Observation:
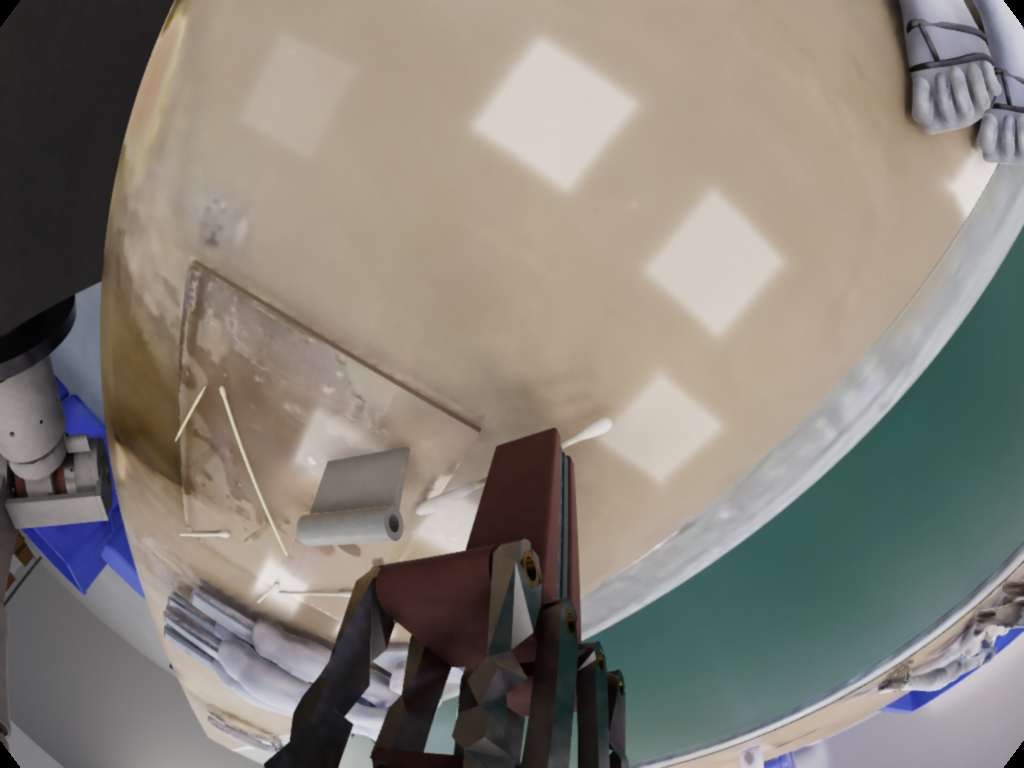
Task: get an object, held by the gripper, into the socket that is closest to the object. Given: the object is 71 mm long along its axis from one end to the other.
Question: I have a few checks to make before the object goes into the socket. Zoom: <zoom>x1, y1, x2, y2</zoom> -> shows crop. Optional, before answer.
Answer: <zoom>350, 460, 490, 600</zoom>
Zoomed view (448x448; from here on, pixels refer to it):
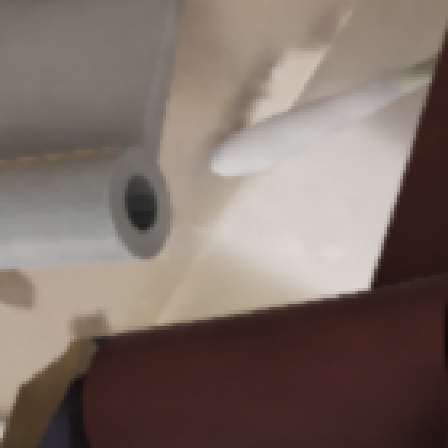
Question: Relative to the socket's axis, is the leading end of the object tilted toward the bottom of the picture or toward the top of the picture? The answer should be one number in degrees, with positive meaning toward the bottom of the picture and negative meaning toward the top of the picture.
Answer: 15.5
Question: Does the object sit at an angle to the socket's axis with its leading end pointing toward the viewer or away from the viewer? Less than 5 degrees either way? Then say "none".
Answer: Toward
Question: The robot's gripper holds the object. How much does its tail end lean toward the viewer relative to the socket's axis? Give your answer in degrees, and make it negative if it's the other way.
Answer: -7.0
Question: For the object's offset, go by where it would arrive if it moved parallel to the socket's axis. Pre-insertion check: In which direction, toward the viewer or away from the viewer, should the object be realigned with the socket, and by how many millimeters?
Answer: Toward the viewer, 1.5 mm
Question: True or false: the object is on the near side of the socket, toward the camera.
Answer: False
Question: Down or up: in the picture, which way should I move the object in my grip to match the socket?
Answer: down
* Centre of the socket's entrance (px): [141, 203]
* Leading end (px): [212, 166]
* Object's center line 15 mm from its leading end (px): [336, 112]
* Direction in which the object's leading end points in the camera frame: [-0.90, 0.44, 0.04]
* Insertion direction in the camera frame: [-0.95, 0.22, 0.24]
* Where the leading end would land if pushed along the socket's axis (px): [144, 174]
